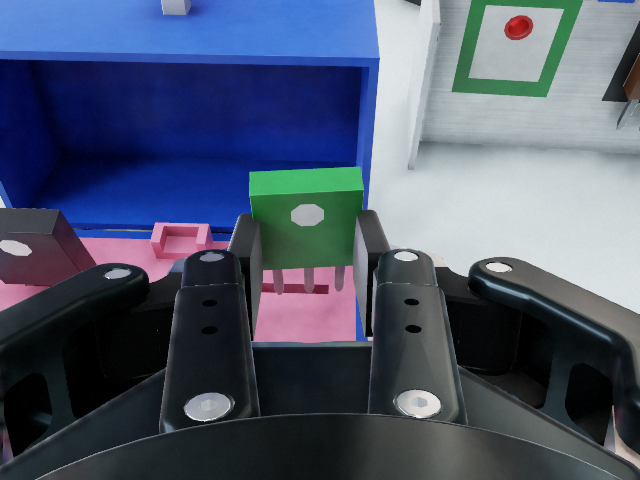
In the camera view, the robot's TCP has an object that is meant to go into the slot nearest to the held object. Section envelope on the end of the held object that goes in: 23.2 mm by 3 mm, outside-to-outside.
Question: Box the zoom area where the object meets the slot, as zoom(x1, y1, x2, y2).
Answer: zoom(200, 120, 400, 320)
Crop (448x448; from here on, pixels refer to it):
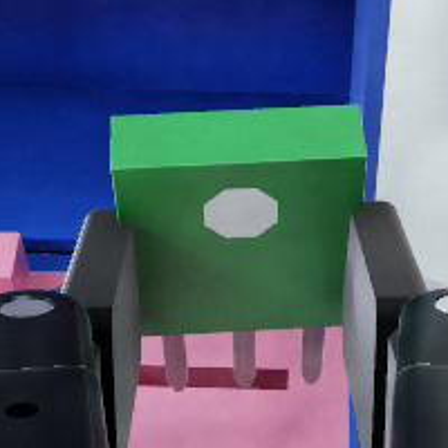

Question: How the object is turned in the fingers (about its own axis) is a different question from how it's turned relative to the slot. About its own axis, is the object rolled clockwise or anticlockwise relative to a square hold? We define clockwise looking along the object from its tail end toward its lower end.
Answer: anticlockwise

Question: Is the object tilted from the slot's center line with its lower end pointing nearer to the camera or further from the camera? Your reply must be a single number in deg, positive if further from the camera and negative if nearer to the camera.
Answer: 0

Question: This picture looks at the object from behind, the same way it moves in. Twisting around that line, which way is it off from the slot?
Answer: Counterclockwise.

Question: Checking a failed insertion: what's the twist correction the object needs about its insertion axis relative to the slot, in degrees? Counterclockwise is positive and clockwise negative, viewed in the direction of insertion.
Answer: -6°

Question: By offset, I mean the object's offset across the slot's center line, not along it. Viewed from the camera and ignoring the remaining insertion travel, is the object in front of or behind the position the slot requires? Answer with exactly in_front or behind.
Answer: in_front

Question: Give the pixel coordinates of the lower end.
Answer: (245, 385)

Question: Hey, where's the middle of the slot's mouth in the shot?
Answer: (210, 377)

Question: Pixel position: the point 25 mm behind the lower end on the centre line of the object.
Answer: (242, 284)

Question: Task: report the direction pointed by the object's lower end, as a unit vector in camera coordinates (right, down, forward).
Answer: [0.00, 0.62, 0.78]

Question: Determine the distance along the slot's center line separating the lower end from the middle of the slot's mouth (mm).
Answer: 8

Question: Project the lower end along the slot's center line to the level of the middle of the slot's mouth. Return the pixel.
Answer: (245, 413)
